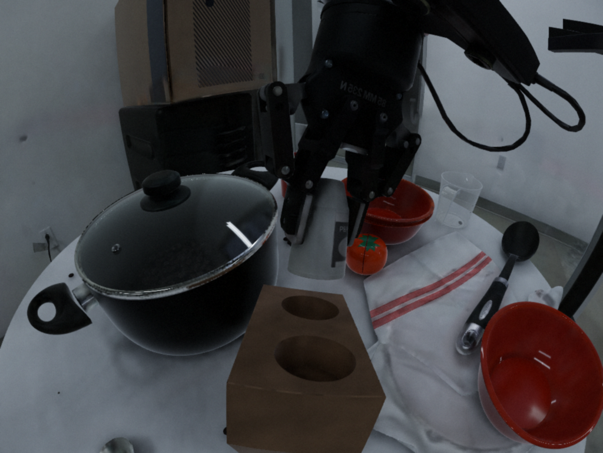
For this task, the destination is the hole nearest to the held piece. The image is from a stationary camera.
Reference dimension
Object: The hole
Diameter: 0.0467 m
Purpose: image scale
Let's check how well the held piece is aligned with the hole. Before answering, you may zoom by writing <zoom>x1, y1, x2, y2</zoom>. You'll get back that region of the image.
<zoom>170, 140, 410, 380</zoom>
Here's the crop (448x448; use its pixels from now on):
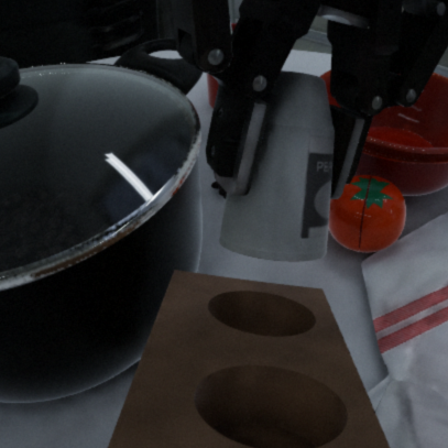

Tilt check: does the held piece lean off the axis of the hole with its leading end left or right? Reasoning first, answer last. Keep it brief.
Leading end at [272, 247]
50 mm back along its center line: [286, 126]
If it were straight, that would be at [291, 126]
The difference has a component of 5.3 px left
At about 2.49 px/mm, that's 5.3 / 2.49 = 2.1 mm
Its back end leans asin(2.1 / 50) = 2° that way, so its leading end points right
Answer: Right

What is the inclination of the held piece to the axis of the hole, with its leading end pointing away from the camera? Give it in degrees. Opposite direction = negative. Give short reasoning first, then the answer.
If it were straight, the held piece would be seen about 74° from end-on
It's seen about 77° from end-on
Its back end leans 77 - 74 = 3° away from the camera, so its leading end points toward the camera
Answer: -3

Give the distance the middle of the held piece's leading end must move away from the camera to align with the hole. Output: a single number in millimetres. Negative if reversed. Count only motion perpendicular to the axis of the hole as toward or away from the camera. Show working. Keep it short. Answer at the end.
Leading end at [272, 247], hole at [262, 311]
Gap along the axis ≈ 29.4 mm
Pushed straight in, it lands at [262, 311]
Its miss has a component of 0.1 px away from the camera
Scale that way ≈ 0.91 px/mm
Offset = 0.1 / 0.91 = 0.1 mm
Answer: -0.1
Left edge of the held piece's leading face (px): [219, 240]
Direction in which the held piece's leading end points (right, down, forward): [-0.10, 0.99, 0.07]
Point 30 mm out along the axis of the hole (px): [273, 245]
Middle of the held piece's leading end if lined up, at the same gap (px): [272, 247]
